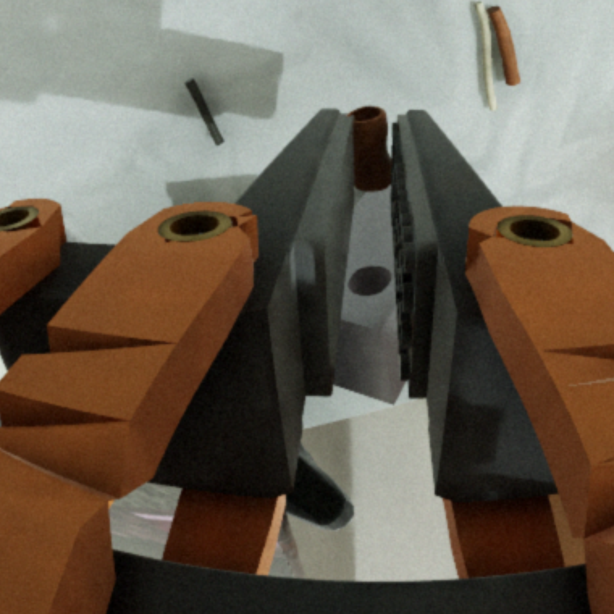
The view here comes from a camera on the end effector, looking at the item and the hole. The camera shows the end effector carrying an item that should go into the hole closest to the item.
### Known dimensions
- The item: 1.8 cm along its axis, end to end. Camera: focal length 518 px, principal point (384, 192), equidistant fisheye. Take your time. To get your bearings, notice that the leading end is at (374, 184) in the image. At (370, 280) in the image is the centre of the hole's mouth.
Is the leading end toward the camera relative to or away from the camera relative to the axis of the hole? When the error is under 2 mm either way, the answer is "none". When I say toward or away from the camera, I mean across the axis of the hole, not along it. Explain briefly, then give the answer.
Leading end at (374, 184), hole at (370, 280)
Gap along the axis ≈ 24.9 mm
Pushed straight in, it lands at (386, 265)
Its miss has a component of 11.7 px away from the camera
Scale that way ≈ 2.79 px/mm
Offset = 11.7 / 2.79 = 4.2 mm
=> Away

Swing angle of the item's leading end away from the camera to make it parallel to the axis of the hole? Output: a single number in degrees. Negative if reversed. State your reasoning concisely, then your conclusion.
If it were straight, the item would be seen about 56° from end-on
It's seen about 55° from end-on
Its rear end leans 56 - 55 = 1° toward the camera, so its leading end points away from the camera
=> -1
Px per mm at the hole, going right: 4.1
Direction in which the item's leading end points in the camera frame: [0.09, 0.81, 0.58]
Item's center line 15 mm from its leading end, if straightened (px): (366, 124)
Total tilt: 1°
